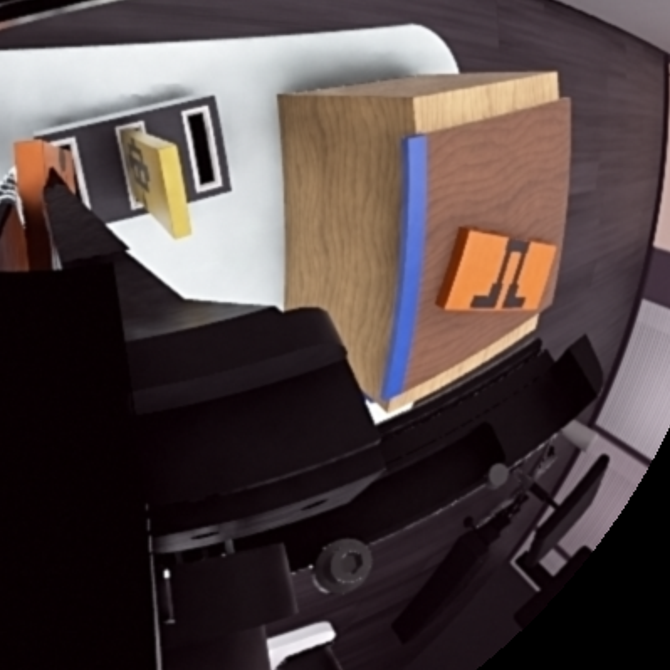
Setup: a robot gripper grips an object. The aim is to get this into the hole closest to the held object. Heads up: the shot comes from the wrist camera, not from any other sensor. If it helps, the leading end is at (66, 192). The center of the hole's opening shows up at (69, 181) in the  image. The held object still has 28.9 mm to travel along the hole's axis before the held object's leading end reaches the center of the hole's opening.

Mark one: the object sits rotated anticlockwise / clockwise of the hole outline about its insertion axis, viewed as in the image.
clockwise
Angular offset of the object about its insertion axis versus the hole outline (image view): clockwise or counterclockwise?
clockwise
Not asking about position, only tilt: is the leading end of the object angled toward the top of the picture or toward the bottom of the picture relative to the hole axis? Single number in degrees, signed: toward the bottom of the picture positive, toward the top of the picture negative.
8.6
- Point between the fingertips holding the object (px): (38, 191)
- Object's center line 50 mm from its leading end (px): (53, 200)
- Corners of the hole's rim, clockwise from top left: (50, 146), (72, 141), (88, 216), (67, 221)
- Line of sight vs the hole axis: 11.2 degrees
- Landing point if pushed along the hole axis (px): (63, 180)
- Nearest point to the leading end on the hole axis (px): (74, 194)
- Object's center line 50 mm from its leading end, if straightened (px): (76, 224)
